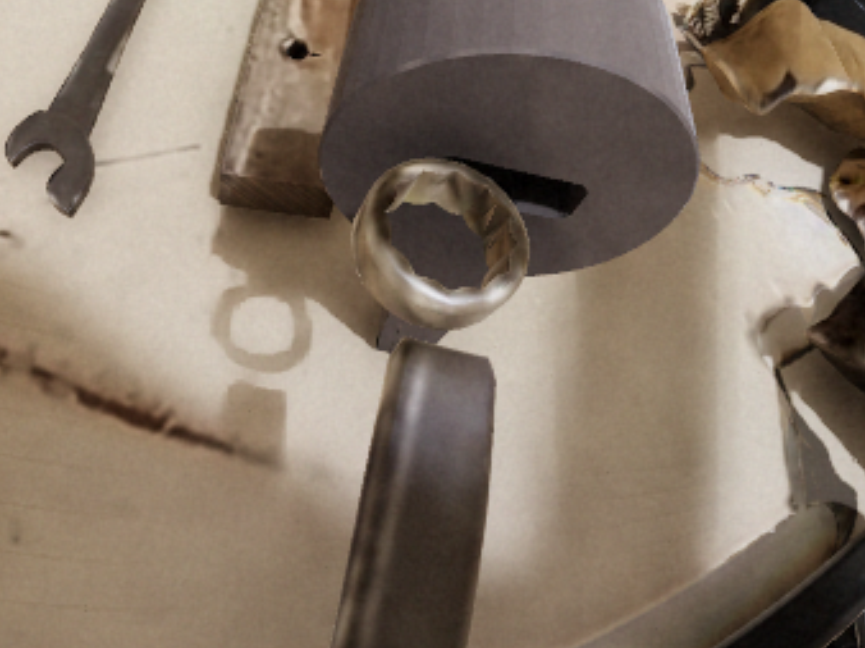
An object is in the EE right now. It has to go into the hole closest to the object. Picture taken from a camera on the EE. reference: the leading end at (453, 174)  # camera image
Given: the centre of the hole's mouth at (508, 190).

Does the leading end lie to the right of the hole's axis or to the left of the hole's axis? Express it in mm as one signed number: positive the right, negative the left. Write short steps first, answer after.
Leading end at (453, 174), hole at (508, 190)
Gap along the axis ≈ 5.3 mm
Pushed straight in, it lands at (455, 144)
Its miss has a component of 54.9 px to the left
Scale that way ≈ 6.82 px/mm
Offset = 54.9 / 6.82 = 8.0 mm
Final answer: -8.0

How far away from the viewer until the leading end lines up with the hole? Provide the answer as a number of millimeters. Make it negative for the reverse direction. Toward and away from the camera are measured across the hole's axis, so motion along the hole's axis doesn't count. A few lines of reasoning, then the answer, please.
Leading end at (453, 174), hole at (508, 190)
Gap along the axis ≈ 5.3 mm
Pushed straight in, it lands at (455, 144)
Its miss has a component of 42.9 px toward the viewer
Scale that way ≈ 4.05 px/mm
Offset = 42.9 / 4.05 = 10.6 mm
Final answer: 10.6

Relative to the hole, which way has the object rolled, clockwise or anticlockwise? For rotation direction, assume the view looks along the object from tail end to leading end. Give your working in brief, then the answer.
Across its leading end, its midline runs from (415, 160) to (489, 187)
Matched to the hole, that would run from (414, 162) to (491, 185)
So it's rolled about 5° clockwise
Final answer: Clockwise

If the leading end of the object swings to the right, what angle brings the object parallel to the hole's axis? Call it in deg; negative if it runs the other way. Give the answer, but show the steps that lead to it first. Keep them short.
Leading end at (453, 174)
50 mm back along its center line: (382, 552)
If it were straight, that would be at (423, 558)
The difference has a component of 41.8 px to the left
At about 9.87 px/mm, that's 41.8 / 9.87 = 4.2 mm
Its tail end leans asin(4.2 / 50) = 5° that way, so its leading end points to the right
Final answer: -5
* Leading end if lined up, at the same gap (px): (507, 218)
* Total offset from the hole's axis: 13.3 mm
